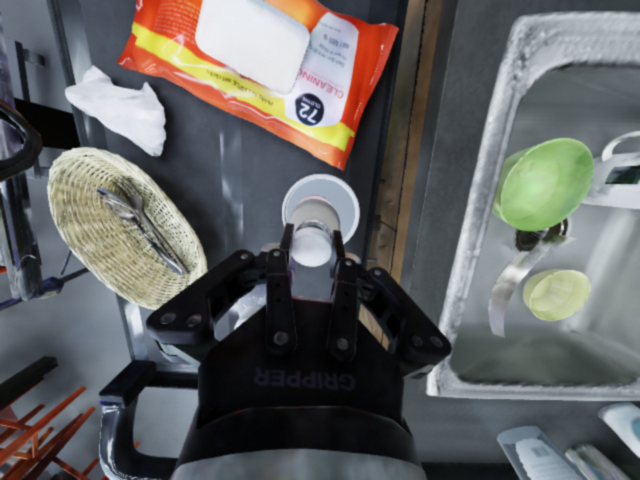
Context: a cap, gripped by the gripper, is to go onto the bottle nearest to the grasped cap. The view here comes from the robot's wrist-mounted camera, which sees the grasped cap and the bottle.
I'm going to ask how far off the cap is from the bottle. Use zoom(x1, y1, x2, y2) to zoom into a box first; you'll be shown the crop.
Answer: zoom(260, 200, 360, 300)
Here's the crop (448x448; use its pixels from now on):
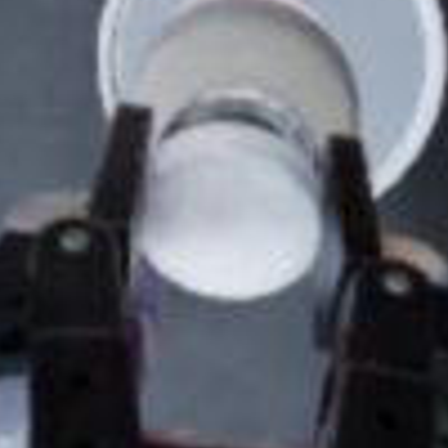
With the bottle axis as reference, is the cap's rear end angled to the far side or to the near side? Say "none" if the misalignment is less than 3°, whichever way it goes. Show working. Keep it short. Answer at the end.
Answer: If it were straight, the cap would be seen about 18° from end-on
It's seen about 41° from end-on
Its rear end leans 41 - 18 = 23° to the far side, so its leading end points to the near side
So: far side
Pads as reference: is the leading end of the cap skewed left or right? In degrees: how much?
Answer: right, 3°
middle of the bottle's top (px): (236, 178)
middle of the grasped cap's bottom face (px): (231, 199)
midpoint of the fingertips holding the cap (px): (234, 157)
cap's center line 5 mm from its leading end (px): (228, 217)
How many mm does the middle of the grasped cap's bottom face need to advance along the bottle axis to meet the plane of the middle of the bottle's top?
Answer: Hard to tell at this size: roughly 10 to 29 mm. A closer look would help.
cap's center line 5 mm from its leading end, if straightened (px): (230, 207)
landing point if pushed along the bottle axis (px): (233, 177)
